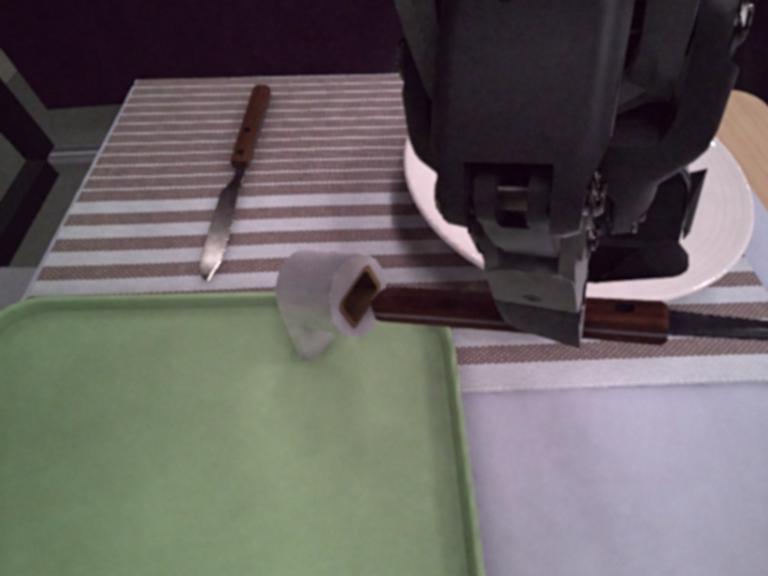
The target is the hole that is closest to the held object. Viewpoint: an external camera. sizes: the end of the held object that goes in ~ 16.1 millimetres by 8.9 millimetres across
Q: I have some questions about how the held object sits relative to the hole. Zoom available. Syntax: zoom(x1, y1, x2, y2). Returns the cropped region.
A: zoom(280, 170, 510, 400)
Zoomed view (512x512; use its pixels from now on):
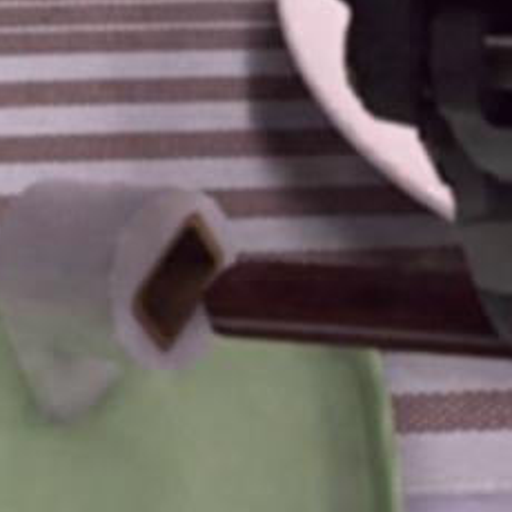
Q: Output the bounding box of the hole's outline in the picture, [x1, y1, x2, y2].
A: [136, 218, 219, 344]
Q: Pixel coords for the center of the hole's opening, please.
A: [179, 281]
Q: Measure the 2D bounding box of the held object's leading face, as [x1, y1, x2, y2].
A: [193, 258, 239, 335]
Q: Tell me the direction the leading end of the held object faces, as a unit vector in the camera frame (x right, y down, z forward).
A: [-0.84, -0.05, 0.54]
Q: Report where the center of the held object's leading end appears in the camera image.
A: [217, 296]
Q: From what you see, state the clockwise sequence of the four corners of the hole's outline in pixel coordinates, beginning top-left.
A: [191, 218], [219, 263], [168, 344], [136, 300]
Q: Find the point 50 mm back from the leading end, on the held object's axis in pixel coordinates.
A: [482, 317]
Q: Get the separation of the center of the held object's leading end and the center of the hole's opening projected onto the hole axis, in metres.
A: 0.0075 m
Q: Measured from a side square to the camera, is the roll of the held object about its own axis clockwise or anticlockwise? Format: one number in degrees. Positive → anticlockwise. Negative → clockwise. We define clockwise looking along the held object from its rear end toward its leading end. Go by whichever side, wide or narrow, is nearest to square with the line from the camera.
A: +35
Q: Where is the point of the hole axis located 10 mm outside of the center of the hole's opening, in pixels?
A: [221, 288]
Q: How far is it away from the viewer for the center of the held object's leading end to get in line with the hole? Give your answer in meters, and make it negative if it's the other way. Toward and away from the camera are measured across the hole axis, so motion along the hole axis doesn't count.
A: -0.0024
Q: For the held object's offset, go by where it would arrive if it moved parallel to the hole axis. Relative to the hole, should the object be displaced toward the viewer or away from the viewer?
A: Toward the viewer
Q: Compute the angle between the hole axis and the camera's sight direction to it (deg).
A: 51°
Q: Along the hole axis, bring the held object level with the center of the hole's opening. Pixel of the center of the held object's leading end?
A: [186, 290]
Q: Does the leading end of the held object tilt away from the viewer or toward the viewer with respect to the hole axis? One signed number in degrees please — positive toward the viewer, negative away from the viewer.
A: +4
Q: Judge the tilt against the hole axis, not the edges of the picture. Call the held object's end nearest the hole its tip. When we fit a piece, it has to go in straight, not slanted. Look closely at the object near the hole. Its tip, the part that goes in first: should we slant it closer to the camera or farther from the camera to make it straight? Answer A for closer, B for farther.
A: B
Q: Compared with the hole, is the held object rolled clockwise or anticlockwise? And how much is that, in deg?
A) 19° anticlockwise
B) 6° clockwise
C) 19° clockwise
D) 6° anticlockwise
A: C
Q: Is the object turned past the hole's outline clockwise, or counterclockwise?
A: clockwise
